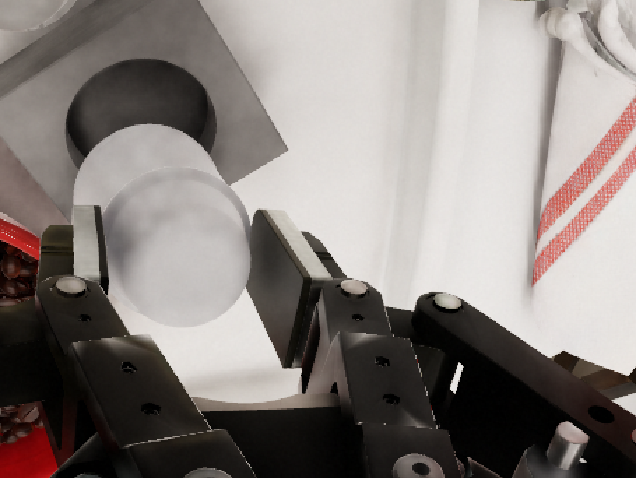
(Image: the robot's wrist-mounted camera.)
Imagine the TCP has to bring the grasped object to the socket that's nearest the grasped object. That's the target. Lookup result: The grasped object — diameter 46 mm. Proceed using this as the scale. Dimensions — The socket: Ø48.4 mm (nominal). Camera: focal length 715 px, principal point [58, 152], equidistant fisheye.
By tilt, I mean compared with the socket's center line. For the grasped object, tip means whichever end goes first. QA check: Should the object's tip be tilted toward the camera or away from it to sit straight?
The tip should be tilted 15° toward the camera.
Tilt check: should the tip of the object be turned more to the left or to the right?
right
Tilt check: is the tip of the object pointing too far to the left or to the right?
left
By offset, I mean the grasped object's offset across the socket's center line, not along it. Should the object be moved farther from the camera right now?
No
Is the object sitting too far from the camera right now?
Yes
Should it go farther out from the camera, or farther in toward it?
Farther in toward the camera, 16.2 mm.
